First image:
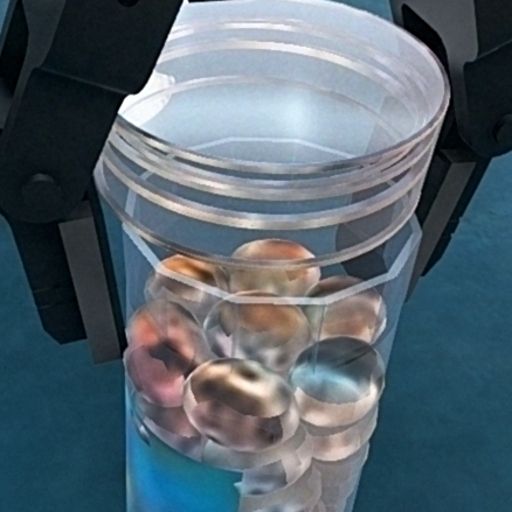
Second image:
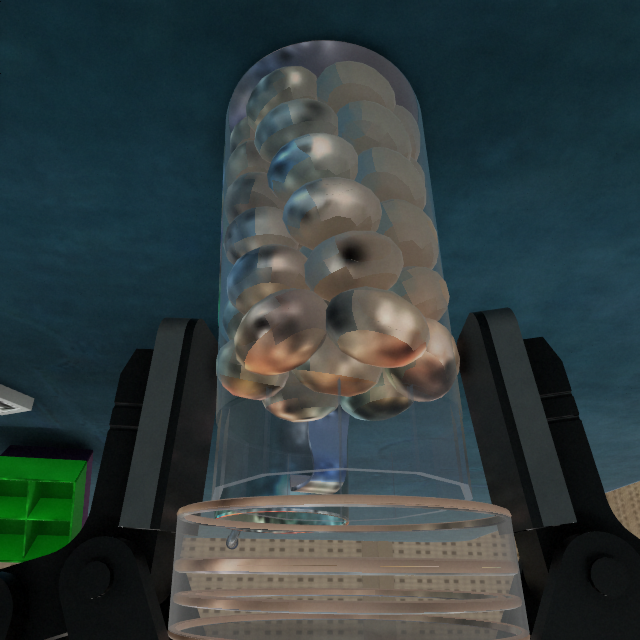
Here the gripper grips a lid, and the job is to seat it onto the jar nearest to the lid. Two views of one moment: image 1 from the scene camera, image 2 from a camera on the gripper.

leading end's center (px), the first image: (257, 161)
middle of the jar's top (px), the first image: (271, 207)
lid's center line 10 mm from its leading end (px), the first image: (261, 109)
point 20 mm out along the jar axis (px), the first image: (281, 93)
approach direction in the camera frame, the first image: [-0.03, 0.76, 0.64]
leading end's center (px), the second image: (342, 513)
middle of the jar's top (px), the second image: (341, 500)
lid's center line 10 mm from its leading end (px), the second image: (342, 578)
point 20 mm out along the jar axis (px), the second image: (343, 621)
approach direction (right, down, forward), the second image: [0.00, -0.88, 0.48]
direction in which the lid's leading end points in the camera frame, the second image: [0.01, -0.91, 0.41]
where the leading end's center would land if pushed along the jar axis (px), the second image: (341, 490)
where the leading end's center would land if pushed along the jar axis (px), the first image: (255, 180)
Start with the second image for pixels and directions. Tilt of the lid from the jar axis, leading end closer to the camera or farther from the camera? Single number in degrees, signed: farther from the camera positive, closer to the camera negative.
-5
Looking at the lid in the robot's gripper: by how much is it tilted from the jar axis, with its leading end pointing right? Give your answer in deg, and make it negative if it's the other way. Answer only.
1
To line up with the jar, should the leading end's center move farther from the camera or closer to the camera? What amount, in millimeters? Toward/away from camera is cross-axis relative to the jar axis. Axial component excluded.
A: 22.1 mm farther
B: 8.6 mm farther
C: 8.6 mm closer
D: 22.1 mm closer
B
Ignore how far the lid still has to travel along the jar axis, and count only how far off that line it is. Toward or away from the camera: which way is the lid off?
Toward the camera
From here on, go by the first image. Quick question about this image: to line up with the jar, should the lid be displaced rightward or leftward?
It should be displaced rightward.
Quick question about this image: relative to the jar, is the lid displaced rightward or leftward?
It's displaced leftward.
